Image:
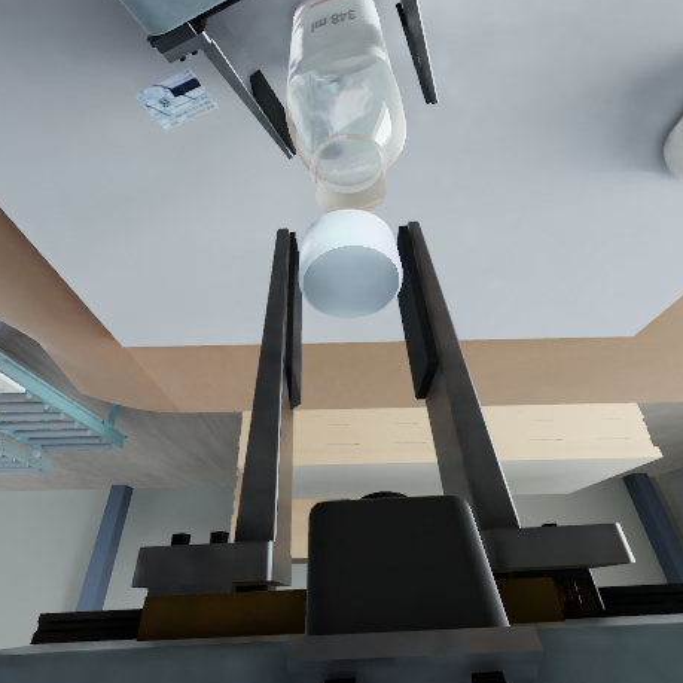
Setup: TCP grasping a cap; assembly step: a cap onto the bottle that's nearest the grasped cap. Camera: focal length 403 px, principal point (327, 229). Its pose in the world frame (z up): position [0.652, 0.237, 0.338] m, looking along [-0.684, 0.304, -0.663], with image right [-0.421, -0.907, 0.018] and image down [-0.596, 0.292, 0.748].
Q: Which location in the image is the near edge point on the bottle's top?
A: (349, 167)
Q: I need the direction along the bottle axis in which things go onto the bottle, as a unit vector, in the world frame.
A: [0.00, 0.00, -1.00]
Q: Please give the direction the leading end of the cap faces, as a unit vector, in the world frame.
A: [-0.23, 0.11, -0.97]
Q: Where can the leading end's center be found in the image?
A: (347, 249)
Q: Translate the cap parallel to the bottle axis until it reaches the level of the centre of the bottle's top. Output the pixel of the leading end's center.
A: (343, 186)
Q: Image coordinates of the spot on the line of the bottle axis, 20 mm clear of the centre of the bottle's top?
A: (353, 227)
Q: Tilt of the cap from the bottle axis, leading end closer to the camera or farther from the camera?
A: farther
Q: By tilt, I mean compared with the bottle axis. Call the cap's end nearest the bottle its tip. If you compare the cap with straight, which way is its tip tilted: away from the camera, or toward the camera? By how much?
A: Away from the camera, 14.4 degrees
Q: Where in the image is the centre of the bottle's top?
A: (351, 195)
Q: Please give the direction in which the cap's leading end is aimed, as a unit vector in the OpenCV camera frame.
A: [-0.02, -0.56, 0.83]
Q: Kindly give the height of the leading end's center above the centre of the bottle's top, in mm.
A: 37.0 mm
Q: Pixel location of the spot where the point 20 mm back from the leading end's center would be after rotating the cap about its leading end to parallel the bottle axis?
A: (350, 292)
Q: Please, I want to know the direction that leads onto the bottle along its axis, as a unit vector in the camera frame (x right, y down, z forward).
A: [-0.02, -0.75, 0.66]
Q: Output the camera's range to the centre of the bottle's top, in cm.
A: 18.9 cm
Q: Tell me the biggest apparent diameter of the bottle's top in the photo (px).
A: 70 px
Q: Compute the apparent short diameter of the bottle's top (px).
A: 51 px
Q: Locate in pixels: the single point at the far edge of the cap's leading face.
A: (350, 284)
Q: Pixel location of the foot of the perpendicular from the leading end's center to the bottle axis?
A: (356, 258)
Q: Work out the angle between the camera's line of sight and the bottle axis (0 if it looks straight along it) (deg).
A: 43.8°
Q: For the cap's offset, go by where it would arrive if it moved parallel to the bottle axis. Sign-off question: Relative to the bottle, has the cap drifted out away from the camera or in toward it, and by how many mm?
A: In toward the camera, 6.0 mm
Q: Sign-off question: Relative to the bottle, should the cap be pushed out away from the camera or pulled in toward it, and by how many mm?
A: Out away from the camera, 6.0 mm
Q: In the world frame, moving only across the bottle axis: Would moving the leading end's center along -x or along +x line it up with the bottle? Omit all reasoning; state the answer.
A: -x
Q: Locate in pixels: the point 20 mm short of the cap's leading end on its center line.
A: (351, 283)
